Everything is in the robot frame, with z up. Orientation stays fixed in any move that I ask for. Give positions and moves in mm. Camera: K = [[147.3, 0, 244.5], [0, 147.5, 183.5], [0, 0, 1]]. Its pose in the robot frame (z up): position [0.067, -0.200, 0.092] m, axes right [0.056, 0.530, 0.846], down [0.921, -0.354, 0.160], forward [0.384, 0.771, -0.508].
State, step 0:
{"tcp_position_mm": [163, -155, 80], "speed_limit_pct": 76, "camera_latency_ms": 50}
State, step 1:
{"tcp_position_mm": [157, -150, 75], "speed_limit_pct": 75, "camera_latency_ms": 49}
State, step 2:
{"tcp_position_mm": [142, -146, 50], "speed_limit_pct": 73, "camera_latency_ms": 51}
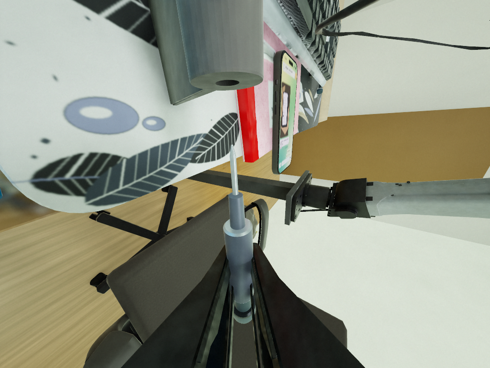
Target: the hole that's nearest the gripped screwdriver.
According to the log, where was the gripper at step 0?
[163, -155, 80]
